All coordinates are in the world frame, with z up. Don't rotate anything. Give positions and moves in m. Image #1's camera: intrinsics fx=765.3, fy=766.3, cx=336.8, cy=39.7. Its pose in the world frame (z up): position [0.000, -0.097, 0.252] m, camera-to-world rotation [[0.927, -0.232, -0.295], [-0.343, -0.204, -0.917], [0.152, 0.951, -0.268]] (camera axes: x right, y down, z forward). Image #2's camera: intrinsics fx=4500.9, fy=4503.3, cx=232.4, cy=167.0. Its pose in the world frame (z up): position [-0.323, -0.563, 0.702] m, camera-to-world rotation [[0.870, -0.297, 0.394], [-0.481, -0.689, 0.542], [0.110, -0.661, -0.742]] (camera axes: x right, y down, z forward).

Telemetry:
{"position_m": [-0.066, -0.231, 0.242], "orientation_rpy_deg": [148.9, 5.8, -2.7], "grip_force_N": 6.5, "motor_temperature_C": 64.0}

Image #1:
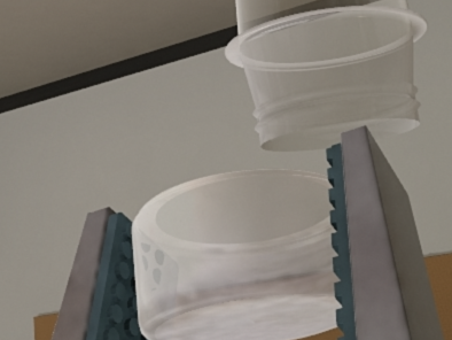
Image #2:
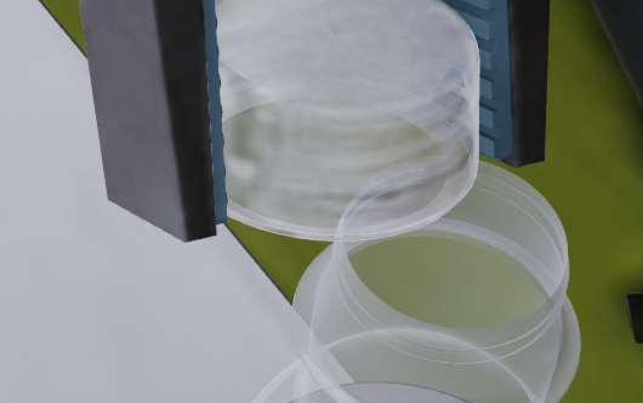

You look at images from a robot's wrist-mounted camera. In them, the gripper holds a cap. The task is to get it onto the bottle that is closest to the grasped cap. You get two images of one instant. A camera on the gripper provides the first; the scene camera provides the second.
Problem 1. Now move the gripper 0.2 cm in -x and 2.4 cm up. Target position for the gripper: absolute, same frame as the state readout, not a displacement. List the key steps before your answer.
Now at [-0.066, -0.231, 0.242]
Move by [-0.002, 0.000, 0.024]
x: -0.066 - 0.002 = -0.068
y: -0.231 + 0.000 = -0.231
z: 0.242 + 0.024 = 0.266
=> [-0.068, -0.231, 0.266]
